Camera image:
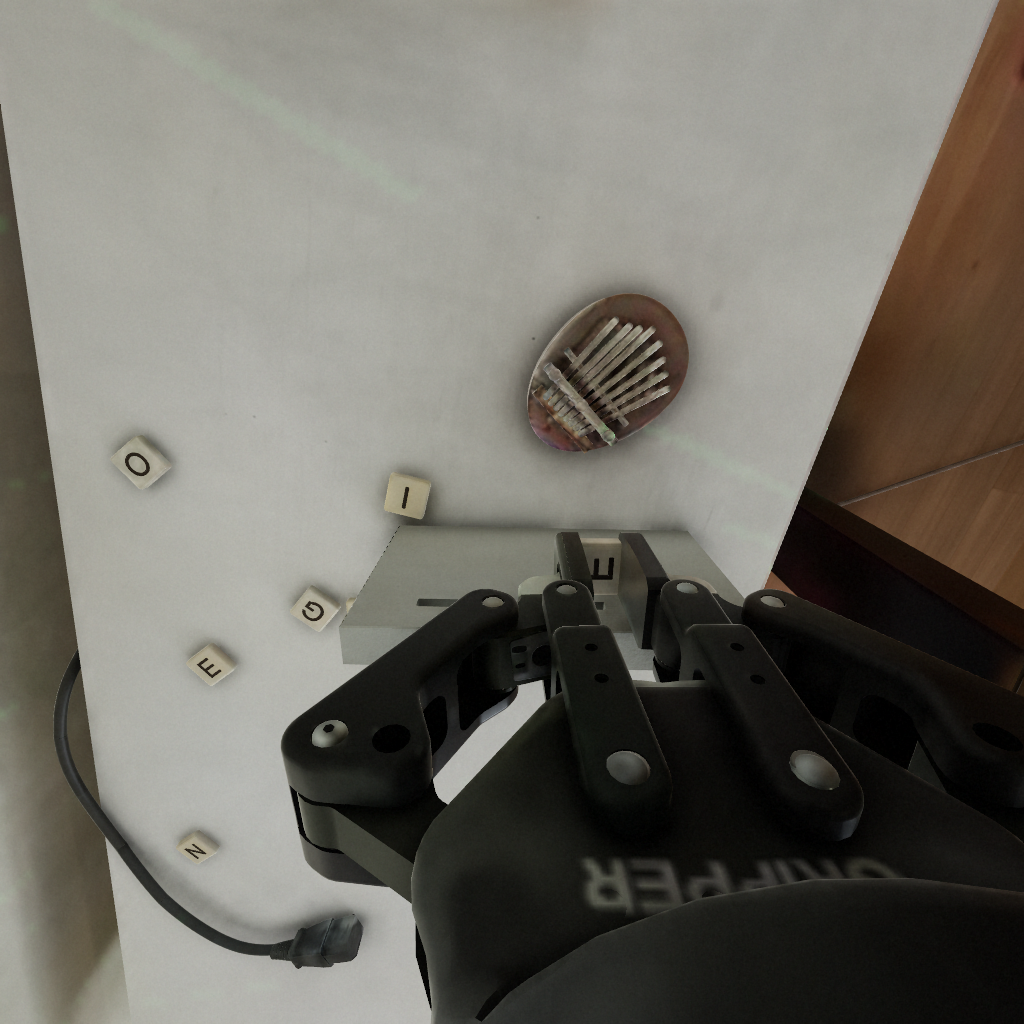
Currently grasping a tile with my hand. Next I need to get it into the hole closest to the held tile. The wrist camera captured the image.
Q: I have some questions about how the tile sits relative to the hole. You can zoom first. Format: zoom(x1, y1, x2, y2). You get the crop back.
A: zoom(470, 490, 650, 670)
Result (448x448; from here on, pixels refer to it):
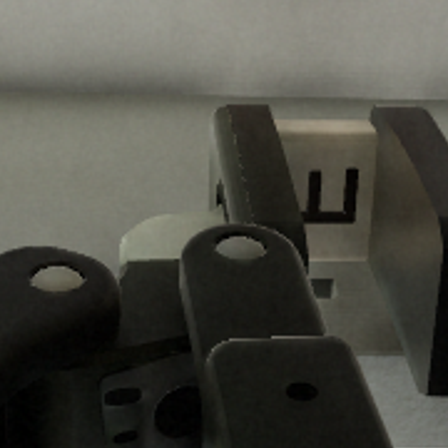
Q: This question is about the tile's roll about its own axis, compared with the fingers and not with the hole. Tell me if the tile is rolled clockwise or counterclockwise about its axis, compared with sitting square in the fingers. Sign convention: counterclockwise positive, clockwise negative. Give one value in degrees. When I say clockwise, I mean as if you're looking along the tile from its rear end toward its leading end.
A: -0.9
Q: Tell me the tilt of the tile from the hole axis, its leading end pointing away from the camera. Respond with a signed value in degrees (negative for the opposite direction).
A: -0.9
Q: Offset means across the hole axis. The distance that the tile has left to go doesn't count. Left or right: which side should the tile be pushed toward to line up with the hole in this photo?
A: left
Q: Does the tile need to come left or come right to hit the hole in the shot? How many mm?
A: Left, 5.3 mm
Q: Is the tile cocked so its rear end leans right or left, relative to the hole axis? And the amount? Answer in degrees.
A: Left, 1.1°
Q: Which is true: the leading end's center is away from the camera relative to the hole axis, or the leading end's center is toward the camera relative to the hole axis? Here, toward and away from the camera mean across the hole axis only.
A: Toward
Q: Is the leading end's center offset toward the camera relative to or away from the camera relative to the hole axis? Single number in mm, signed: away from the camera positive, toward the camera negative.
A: -3.9
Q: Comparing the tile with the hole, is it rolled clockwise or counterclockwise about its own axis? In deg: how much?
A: 0.0°
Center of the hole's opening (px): [267, 287]
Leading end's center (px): [308, 255]
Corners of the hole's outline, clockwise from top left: [197, 276], [333, 279], [339, 298], [199, 295]
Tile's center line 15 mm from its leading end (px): [314, 155]
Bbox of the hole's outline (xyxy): [197, 276, 339, 298]
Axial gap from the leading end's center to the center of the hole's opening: 8.0 mm
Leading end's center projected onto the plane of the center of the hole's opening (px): [304, 305]
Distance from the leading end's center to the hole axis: 6.6 mm
